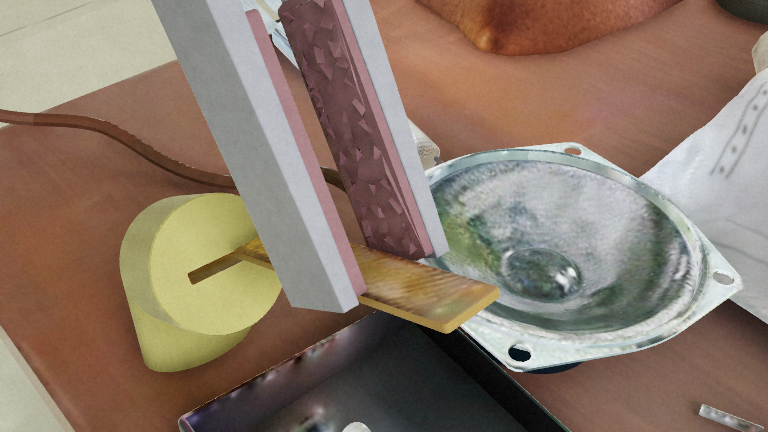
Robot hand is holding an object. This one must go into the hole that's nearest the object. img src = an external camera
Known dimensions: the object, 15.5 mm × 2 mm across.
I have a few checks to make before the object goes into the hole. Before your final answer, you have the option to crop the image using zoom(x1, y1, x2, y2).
zoom(100, 80, 410, 390)
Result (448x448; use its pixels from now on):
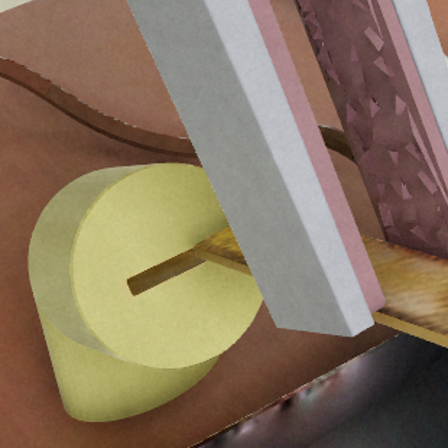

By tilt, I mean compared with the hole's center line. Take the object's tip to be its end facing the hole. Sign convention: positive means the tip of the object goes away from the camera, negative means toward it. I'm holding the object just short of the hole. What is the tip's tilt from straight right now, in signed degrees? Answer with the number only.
-9

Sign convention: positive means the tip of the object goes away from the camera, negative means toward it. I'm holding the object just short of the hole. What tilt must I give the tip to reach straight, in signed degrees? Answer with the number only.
9

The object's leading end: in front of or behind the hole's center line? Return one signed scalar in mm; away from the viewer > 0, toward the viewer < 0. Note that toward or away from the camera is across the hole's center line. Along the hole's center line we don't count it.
+7

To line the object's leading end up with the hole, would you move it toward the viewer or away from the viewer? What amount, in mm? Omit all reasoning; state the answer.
toward, 7 mm

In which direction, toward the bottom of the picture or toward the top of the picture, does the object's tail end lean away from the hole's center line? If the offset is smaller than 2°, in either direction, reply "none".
down
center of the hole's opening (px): (174, 266)
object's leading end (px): (229, 229)
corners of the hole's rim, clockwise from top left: (125, 279), (215, 236), (222, 253), (132, 297)
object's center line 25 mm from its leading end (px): (315, 256)
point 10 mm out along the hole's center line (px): (196, 269)
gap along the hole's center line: 3 mm
